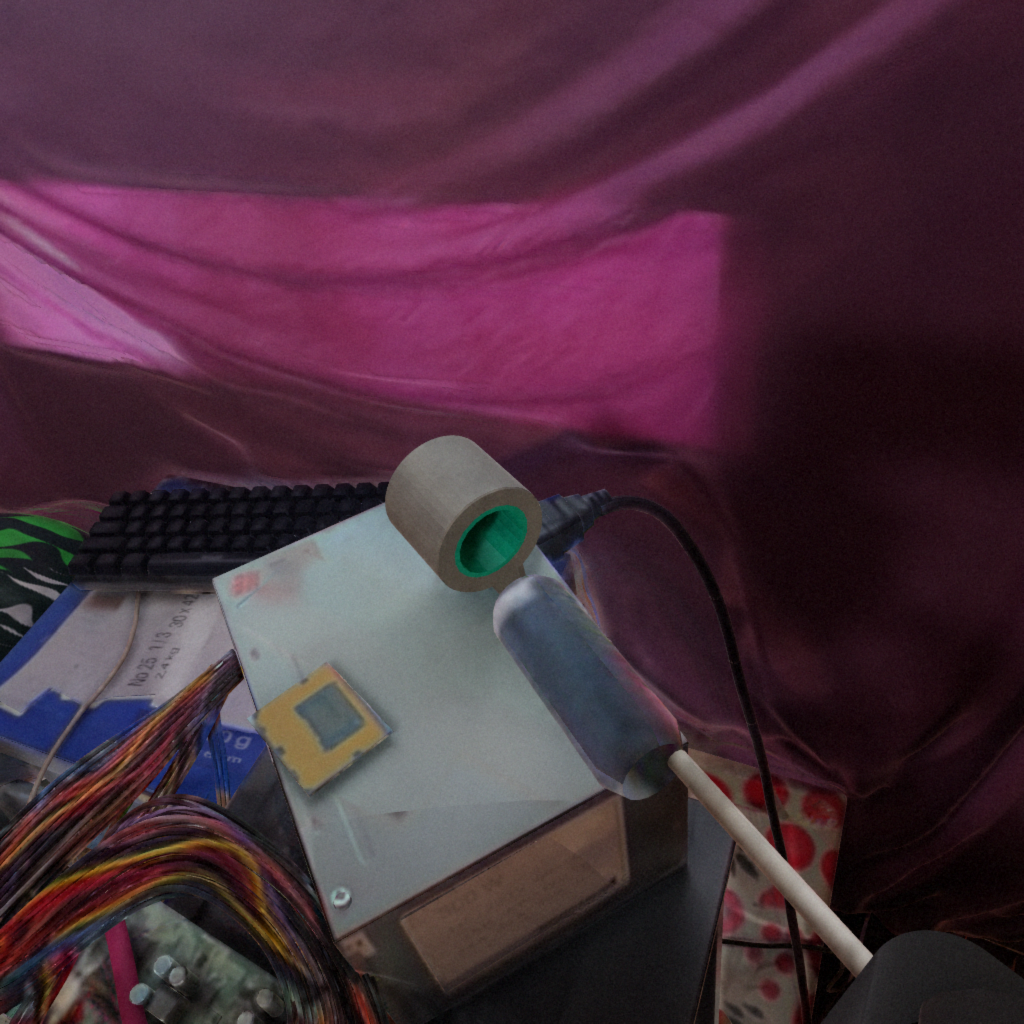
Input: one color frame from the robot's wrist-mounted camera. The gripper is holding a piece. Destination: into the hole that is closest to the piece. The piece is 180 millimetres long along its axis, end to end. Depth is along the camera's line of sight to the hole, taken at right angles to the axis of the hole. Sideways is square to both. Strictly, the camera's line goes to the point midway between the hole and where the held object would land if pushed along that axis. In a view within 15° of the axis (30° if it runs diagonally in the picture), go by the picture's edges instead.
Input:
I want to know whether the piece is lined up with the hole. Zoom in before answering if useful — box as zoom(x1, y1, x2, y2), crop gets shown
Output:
zoom(380, 370, 920, 910)
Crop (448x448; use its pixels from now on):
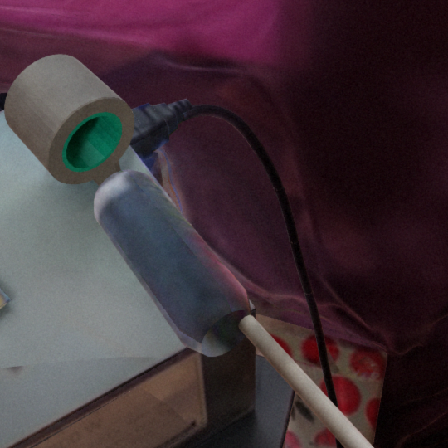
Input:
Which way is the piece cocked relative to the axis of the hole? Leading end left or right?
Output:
right
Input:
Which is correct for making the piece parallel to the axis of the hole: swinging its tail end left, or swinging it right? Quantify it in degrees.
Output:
right, 3°
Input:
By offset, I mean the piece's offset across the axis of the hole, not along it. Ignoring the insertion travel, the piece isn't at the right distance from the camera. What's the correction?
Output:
Move it farther from the camera.
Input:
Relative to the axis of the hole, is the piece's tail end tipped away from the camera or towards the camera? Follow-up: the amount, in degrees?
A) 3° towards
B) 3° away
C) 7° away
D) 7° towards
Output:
D
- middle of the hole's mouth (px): (92, 142)
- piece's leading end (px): (117, 191)
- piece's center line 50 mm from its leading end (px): (202, 295)
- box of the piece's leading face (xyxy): [92, 167, 142, 214]
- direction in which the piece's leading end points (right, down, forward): [-0.46, -0.50, 0.74]
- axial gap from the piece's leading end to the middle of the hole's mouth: 34 mm
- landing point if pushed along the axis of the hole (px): (63, 134)
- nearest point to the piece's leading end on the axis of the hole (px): (146, 196)
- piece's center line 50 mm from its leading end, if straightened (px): (218, 295)
